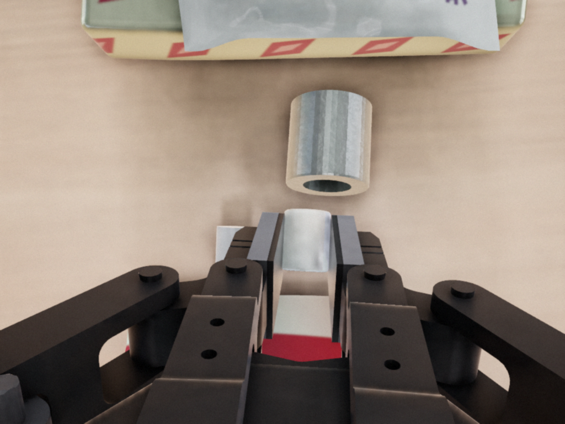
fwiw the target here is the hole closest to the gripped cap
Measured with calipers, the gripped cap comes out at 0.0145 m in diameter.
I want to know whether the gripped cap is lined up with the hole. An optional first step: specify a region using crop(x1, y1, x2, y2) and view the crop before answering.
crop(220, 100, 390, 270)
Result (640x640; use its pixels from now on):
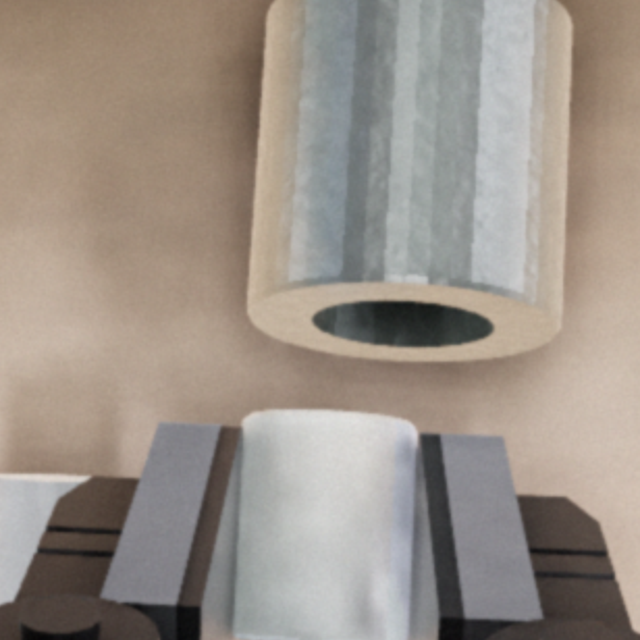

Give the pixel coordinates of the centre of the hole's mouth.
(402, 324)

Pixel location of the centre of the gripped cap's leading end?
(329, 418)

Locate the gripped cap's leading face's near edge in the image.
(328, 408)

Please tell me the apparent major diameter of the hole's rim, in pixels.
183 px

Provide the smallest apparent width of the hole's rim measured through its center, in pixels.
46 px

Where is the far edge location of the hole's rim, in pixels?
(399, 347)

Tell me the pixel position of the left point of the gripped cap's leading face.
(241, 413)

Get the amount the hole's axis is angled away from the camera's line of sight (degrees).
75°

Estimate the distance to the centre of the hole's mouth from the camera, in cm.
16.7 cm

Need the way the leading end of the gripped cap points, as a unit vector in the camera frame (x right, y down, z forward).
[0.05, -0.99, 0.09]

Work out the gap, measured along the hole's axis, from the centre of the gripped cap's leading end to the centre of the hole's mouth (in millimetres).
9.1 mm

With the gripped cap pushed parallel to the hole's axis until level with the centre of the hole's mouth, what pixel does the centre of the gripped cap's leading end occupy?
(336, 312)

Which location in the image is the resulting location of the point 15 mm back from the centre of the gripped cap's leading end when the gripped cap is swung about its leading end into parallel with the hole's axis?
(319, 598)

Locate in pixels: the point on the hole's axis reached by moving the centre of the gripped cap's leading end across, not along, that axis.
(397, 429)

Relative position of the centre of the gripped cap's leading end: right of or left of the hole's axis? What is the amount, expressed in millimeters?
left, 5.6 mm

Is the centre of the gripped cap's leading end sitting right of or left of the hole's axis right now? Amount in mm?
left, 5.6 mm

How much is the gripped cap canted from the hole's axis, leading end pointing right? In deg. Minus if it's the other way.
0

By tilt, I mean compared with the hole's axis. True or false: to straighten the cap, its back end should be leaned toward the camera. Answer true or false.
true

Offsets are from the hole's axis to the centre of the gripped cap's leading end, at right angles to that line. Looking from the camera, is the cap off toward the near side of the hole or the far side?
Near side
